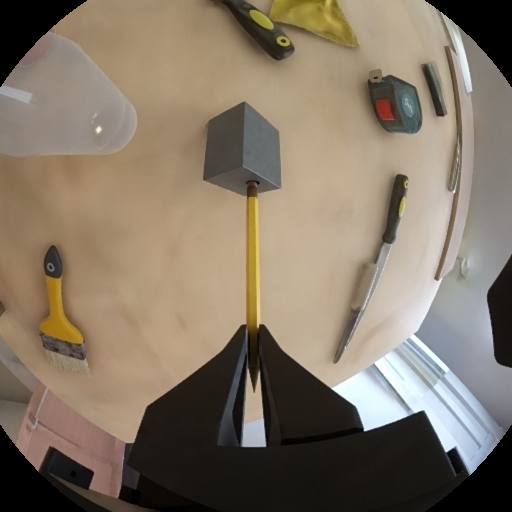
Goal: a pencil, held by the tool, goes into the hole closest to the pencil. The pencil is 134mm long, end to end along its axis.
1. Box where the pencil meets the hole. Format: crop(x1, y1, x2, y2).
crop(210, 150, 310, 250)
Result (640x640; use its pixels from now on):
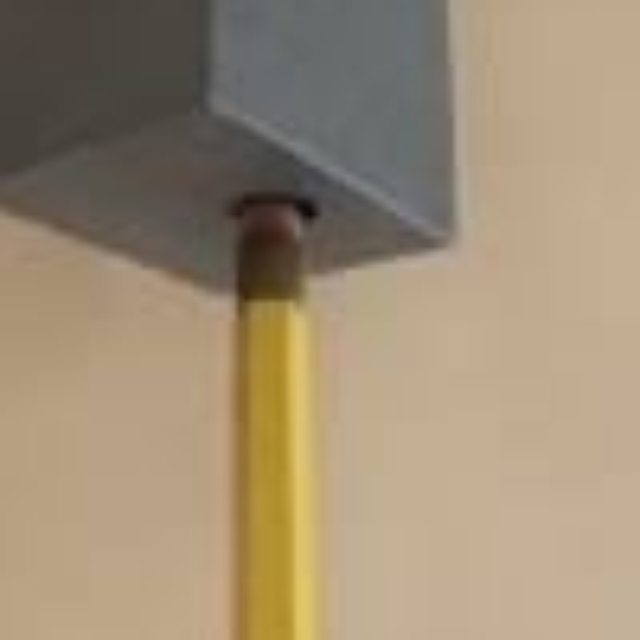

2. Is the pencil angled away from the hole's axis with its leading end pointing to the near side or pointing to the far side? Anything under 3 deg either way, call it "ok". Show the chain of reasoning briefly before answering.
If it were straight, the pencil would be seen about 68° from end-on
It's seen about 50° from end-on
Its tail end leans 68 - 50 = 18° to the near side, so its leading end points to the far side
=> far side

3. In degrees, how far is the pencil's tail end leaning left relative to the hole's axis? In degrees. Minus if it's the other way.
-1

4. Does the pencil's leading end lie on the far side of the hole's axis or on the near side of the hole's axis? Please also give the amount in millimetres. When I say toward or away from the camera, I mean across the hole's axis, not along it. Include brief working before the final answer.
Leading end at (269, 217), hole at (273, 211)
Gap along the axis ≈ 1.1 mm
Pushed straight in, it lands at (269, 208)
Its miss has a component of 2.9 px to the near side
Scale that way ≈ 3.3 px/mm
Offset = 2.9 / 3.3 = 0.9 mm
=> 0.9 mm to the near side

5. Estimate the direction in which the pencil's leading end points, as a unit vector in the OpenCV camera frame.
[-0.01, -0.94, 0.34]
